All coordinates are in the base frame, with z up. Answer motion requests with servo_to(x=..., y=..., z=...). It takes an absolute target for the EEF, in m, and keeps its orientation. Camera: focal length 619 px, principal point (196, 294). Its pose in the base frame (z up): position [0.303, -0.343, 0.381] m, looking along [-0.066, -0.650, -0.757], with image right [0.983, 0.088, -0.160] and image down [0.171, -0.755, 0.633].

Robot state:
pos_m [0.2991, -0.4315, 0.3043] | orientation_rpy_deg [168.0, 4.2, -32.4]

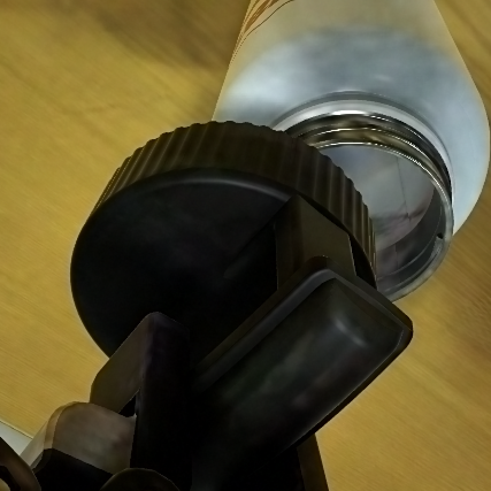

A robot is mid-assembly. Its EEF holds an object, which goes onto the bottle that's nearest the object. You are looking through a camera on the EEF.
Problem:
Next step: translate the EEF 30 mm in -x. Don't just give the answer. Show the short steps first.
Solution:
Now at [0.2991, -0.4315, 0.3043]
Move by [-0.0300, 0.0000, 0.0000]
x: 0.2991 - 0.0300 = 0.2691
y: -0.4315 + 0.0000 = -0.4315
z: 0.3043 + 0.0000 = 0.3043
Answer: servo_to(x=0.2691, y=-0.4315, z=0.3043)
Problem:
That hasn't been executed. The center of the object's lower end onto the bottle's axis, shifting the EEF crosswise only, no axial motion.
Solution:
servo_to(x=0.3294, y=-0.4397, z=0.3043)
